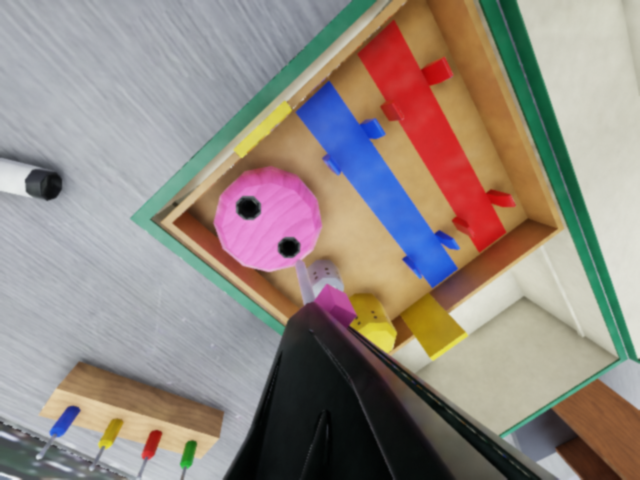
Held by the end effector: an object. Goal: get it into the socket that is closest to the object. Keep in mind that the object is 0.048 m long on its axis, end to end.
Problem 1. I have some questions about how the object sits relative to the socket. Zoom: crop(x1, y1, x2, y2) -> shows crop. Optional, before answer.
crop(260, 240, 360, 340)
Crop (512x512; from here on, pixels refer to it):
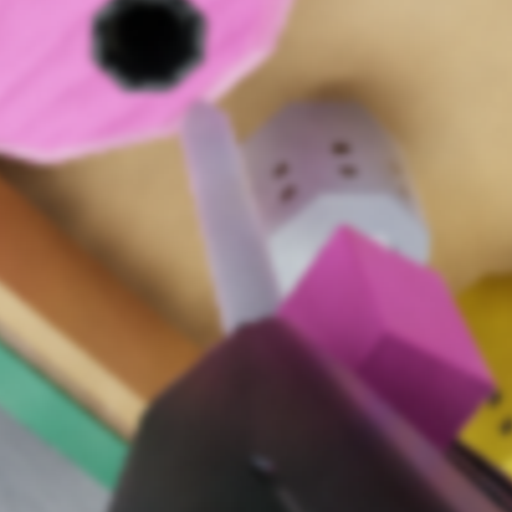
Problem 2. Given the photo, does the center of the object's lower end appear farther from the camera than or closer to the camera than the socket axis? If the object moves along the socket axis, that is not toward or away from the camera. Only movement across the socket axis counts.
Farther
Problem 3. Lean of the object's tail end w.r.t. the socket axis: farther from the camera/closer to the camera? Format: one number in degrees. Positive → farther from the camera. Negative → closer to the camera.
-1
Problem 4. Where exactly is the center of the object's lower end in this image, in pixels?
(199, 107)
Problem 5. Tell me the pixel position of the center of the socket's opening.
(149, 39)
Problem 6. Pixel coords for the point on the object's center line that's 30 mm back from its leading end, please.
(255, 318)
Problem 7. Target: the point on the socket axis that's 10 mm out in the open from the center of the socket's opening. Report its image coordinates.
(155, 90)
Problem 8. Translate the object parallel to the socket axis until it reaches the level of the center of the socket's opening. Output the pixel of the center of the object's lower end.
(191, 64)
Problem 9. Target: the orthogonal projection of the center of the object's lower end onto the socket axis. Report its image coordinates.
(154, 80)
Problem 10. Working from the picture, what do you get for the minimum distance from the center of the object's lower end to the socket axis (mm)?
4 mm
